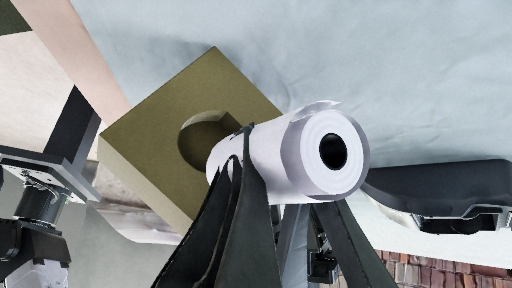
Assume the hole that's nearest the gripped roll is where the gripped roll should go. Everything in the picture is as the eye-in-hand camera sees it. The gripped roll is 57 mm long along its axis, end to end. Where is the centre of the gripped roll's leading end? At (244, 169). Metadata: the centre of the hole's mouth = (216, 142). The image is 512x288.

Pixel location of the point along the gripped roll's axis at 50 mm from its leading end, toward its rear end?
(315, 153)

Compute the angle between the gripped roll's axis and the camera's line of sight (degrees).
29 degrees

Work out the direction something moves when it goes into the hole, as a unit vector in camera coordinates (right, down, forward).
[-0.44, 0.33, 0.84]

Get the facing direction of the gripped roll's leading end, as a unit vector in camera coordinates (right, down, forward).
[-0.50, 0.17, 0.85]

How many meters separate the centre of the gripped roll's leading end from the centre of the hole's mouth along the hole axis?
0.0197 m

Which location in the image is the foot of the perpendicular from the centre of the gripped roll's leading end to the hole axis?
(230, 129)

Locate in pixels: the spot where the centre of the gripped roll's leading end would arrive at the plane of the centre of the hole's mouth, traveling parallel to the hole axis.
(228, 178)

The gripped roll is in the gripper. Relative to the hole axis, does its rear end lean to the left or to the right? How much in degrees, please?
Right, 4 degrees

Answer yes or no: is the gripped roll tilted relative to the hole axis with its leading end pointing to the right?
No

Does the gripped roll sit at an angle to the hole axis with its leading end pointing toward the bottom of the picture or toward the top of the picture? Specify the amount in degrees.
Up, 9 degrees

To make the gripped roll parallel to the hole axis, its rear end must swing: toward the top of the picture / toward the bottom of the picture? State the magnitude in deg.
Up, 9 degrees

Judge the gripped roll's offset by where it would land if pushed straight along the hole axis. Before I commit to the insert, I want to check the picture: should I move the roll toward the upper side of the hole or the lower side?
Move it toward the upper side in the picture.

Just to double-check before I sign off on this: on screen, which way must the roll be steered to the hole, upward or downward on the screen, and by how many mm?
Upward, 18.8 mm

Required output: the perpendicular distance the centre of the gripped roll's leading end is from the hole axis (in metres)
0.0203 m
